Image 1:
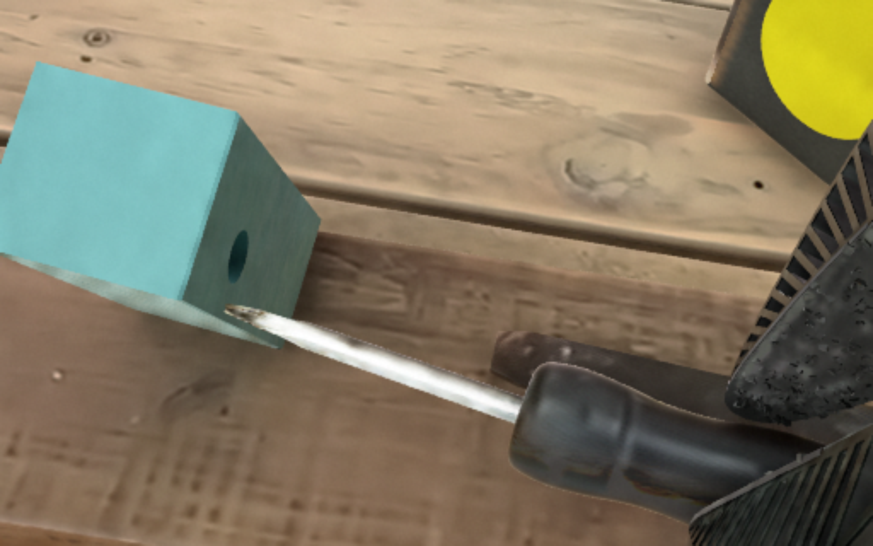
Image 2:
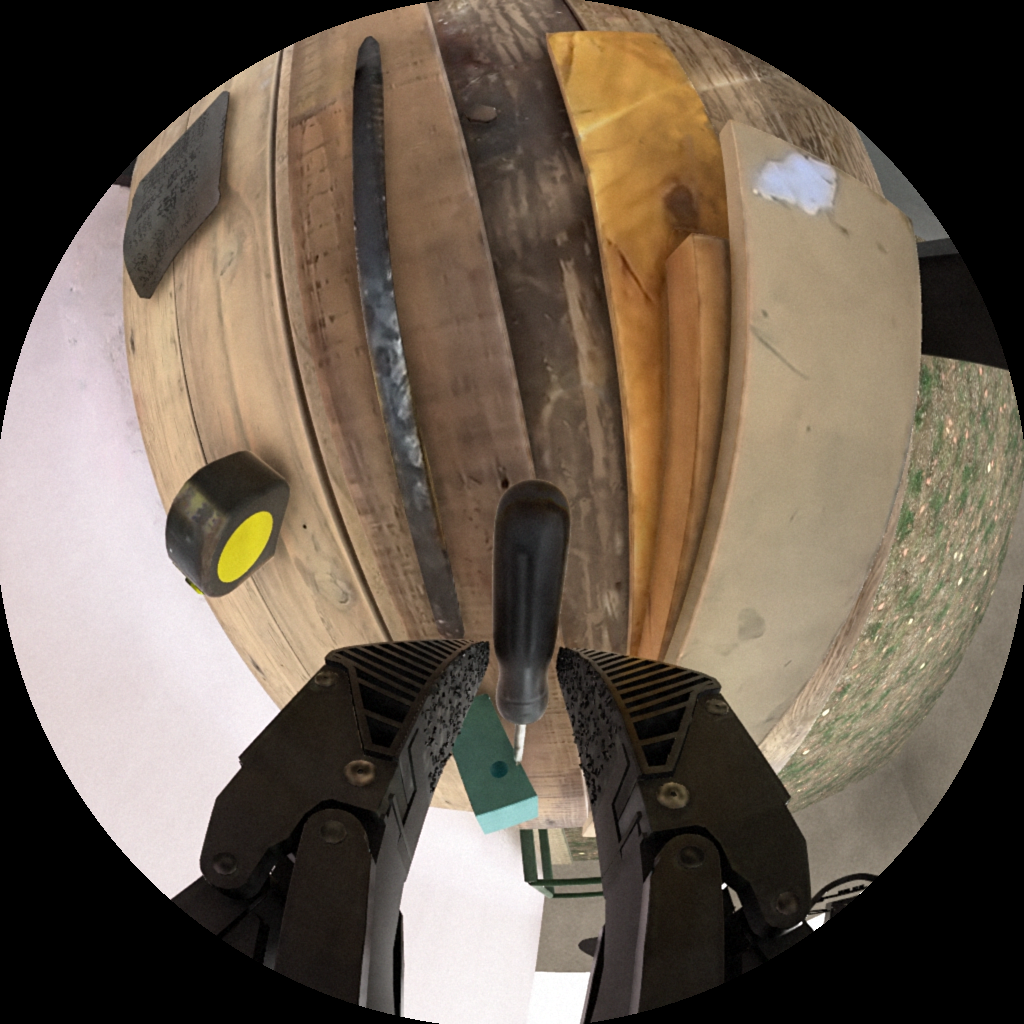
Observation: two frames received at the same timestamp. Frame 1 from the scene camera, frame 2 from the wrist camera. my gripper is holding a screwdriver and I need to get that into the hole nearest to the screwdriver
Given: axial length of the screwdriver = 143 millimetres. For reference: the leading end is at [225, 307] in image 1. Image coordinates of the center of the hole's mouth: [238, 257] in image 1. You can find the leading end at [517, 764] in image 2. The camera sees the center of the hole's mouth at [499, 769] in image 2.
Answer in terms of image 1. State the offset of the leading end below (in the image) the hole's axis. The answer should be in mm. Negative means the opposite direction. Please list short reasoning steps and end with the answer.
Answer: Leading end at [225, 307], hole at [238, 257]
Gap along the axis ≈ 0.8 mm
Pushed straight in, it lands at [220, 306]
Its miss has a component of 52.0 px toward the bottom of the picture
Scale that way ≈ 5.94 px/mm
Offset = 52.0 / 5.94 = 8.8 mm
=> +8.8
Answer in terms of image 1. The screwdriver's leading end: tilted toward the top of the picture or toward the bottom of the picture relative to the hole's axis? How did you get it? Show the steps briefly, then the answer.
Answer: Leading end at [225, 307]
50 mm back along its center line: [507, 407]
If it were straight, that would be at [514, 386]
The difference has a component of 21.8 px toward the bottom of the picture
At about 6.25 px/mm, that's 21.8 / 6.25 = 3.5 mm
Its tail end leans asin(3.5 / 50) = 4° that way, so its leading end points toward the top of the picture
=> up
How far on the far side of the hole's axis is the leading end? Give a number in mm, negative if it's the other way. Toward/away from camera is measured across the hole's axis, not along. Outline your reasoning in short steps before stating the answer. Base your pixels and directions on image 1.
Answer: Image 1: leading end at [225, 307], hole at [238, 257]
Image 2: leading end at [517, 764], hole at [499, 769]
Let g be the gap along the axis, d the offset away from image 1's camera, and s the offset downward in image 1
s ≈ 8.8 mm
In image 1 it looks 0.1 mm out along the axis: 0.96 g + 0.29 d - 0.01 s = 0.1
In image 2 it looks 0.5 mm out along the axis: 0.45 g + 0.87 d + 0.23 s = 0.5
Solving: g = 0.9 mm, d = -2.2 mm
=> -2.2
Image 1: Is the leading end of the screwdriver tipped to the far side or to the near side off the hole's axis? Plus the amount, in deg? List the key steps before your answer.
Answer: If it were straight, the screwdriver would be seen about 73° from end-on
It's seen about 70° from end-on
Its tail end leans 73 - 70 = 3° to the near side, so its leading end points to the far side
=> far side, 3°
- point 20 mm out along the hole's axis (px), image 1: [350, 287]
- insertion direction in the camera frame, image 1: [-0.96, -0.25, 0.11]
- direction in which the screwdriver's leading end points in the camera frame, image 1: [-0.93, -0.31, 0.18]
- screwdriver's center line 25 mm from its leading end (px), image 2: [519, 742]
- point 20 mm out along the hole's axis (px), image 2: [495, 751]
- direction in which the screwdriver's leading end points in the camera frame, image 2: [-0.03, 0.91, 0.41]
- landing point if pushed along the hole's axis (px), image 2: [517, 765]
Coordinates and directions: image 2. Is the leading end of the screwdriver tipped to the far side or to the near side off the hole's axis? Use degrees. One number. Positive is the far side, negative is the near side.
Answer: +2
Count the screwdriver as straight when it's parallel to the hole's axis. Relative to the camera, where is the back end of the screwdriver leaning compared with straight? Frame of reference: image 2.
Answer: Toward the camera
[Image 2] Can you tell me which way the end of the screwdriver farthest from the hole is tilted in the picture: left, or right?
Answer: Right
